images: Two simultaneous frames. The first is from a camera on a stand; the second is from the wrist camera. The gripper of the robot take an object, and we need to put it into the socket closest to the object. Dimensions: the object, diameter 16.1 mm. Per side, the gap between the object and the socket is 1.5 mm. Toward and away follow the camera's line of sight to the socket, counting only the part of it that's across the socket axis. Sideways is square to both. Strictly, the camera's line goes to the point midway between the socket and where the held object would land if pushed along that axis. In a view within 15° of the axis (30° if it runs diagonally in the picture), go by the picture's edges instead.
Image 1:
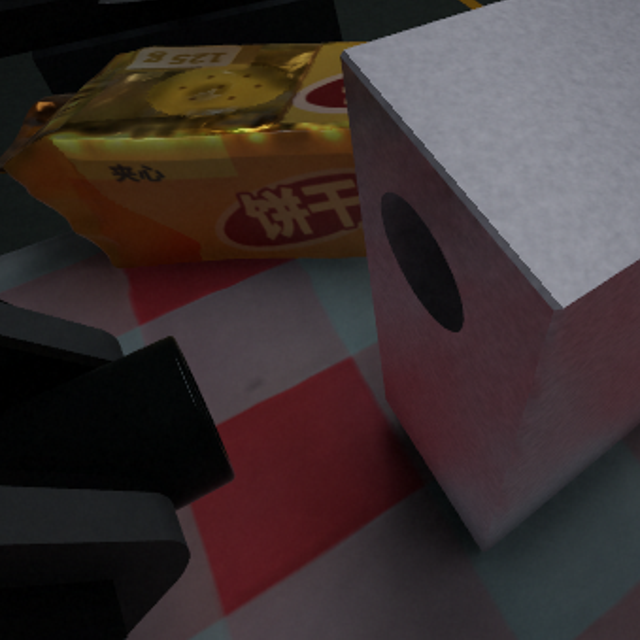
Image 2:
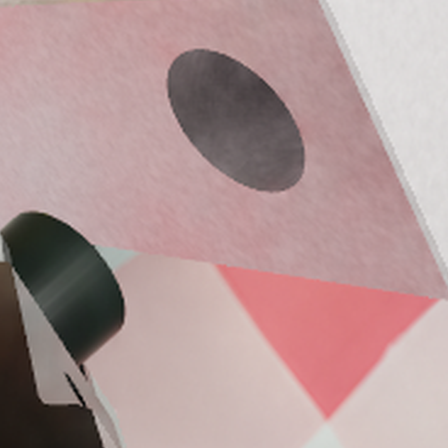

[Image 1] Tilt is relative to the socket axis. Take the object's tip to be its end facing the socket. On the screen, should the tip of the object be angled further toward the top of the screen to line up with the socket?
Yes
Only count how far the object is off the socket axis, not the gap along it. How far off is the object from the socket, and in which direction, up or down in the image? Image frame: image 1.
2.7 mm down
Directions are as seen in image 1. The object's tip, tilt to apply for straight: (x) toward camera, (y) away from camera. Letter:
x
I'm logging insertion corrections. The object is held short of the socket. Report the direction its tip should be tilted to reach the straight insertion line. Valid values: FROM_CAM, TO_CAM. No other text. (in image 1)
TO_CAM
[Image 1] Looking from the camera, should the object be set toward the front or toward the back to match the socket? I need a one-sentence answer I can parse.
It should be set toward the front.
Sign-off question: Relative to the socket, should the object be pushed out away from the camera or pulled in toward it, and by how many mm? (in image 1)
In toward the camera, 1.4 mm
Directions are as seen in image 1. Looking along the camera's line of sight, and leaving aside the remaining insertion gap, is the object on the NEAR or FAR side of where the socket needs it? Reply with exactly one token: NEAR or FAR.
FAR
